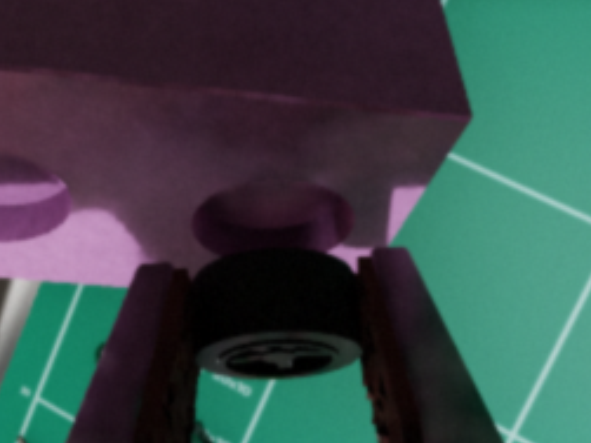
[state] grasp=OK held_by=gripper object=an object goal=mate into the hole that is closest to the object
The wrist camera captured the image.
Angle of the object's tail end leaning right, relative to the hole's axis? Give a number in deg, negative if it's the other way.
0

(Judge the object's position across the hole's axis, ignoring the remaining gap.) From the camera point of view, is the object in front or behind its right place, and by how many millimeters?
In front, 6.9 mm

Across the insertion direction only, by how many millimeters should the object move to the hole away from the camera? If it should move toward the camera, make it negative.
+6.9 mm

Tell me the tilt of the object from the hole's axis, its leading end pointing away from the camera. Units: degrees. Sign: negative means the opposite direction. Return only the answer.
-7
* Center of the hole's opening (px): (272, 224)
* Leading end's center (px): (272, 278)
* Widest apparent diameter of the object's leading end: 167 px
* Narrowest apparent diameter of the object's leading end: 59 px
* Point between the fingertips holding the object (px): (276, 315)
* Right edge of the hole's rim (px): (354, 220)
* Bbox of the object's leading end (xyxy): [189, 245, 355, 306]
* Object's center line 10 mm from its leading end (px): (277, 349)
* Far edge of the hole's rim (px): (275, 264)
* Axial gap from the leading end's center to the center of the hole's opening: 0.0126 m
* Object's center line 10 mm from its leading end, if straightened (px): (277, 346)
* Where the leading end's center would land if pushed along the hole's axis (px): (268, 202)
